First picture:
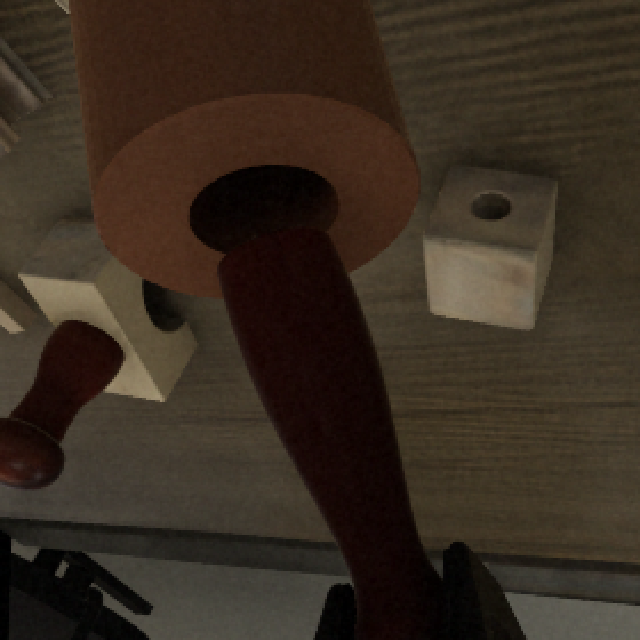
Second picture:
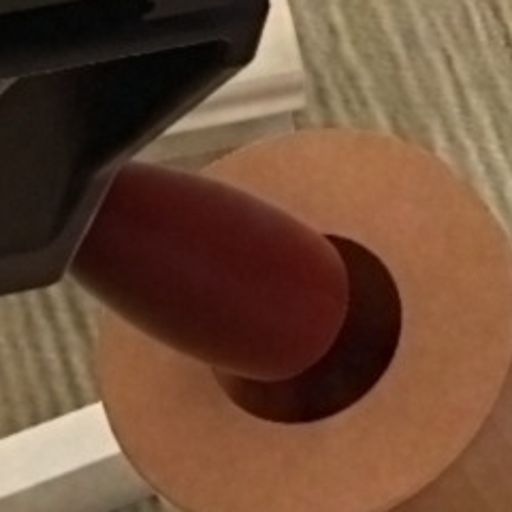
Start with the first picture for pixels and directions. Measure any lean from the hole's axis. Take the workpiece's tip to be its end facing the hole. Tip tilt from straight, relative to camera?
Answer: 13° toward the camera.

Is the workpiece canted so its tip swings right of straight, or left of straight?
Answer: Left
